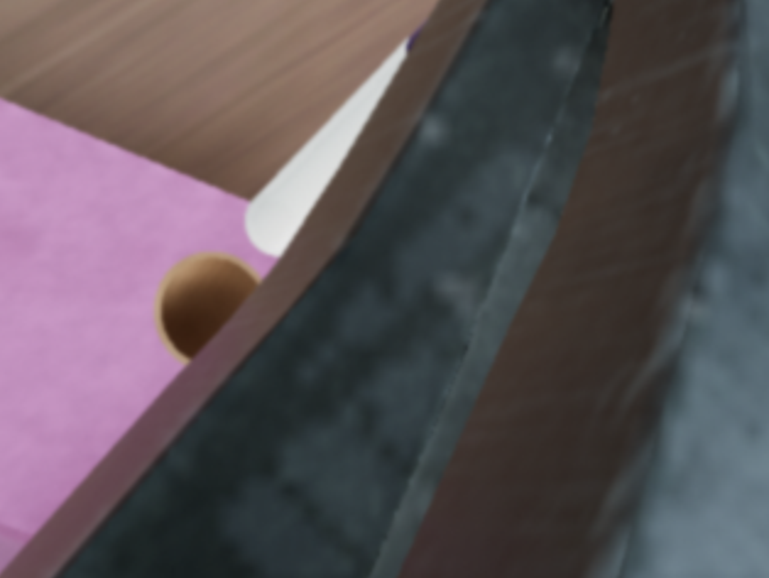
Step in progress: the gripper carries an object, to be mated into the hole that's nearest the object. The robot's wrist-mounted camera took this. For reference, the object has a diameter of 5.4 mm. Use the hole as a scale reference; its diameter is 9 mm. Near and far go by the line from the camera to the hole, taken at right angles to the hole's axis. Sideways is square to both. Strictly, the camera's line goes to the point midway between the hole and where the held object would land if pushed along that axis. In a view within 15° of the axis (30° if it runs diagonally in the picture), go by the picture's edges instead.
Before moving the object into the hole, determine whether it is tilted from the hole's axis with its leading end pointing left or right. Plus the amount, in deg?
5 degrees left

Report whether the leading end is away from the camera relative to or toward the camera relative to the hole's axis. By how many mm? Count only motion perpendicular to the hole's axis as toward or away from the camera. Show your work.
Leading end at [275, 223], hole at [214, 310]
Gap along the axis ≈ 8.8 mm
Pushed straight in, it lands at [234, 277]
Its miss has a component of 37.8 px away from the camera
Scale that way ≈ 11.35 px/mm
Offset = 37.8 / 11.35 = 3.3 mm
=> 3.3 mm away

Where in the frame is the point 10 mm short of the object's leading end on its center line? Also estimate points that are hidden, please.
[333, 164]

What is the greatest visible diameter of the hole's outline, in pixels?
109

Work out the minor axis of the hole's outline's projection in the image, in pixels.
104

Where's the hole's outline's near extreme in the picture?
[181, 354]

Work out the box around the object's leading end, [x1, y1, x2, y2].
[245, 192, 304, 255]

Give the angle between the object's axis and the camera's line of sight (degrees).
36

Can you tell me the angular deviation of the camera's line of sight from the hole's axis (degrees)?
33

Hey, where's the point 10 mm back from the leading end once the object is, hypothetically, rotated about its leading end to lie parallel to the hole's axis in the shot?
[325, 156]

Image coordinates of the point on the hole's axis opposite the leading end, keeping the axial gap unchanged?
[255, 255]
